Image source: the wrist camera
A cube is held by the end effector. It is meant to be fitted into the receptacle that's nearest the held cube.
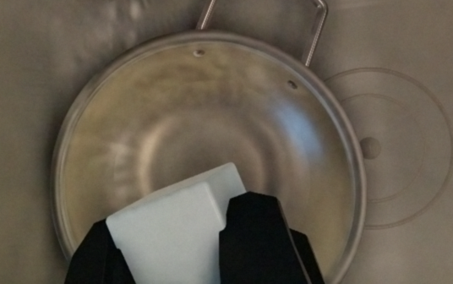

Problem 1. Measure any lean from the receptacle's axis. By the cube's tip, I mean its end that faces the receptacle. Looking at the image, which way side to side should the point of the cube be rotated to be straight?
Left

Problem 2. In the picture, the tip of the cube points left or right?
right

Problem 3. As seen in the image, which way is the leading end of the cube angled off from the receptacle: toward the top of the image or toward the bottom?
top

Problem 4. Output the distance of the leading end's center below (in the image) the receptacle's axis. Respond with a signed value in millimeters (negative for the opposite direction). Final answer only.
4

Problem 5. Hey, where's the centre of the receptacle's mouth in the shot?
(199, 189)

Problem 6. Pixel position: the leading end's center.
(209, 217)

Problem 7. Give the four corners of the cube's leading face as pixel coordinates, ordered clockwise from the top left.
(153, 192), (233, 158), (271, 245), (187, 273)

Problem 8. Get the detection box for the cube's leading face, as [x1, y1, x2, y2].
[153, 158, 271, 273]

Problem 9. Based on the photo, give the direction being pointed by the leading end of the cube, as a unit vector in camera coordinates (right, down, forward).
[0.29, -0.07, 0.95]

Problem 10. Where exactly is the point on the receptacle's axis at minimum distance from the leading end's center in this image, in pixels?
(188, 201)

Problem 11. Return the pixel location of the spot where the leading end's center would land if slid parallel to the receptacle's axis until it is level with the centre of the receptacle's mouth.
(217, 203)

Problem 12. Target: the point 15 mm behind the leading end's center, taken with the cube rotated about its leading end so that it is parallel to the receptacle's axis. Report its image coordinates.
(201, 234)
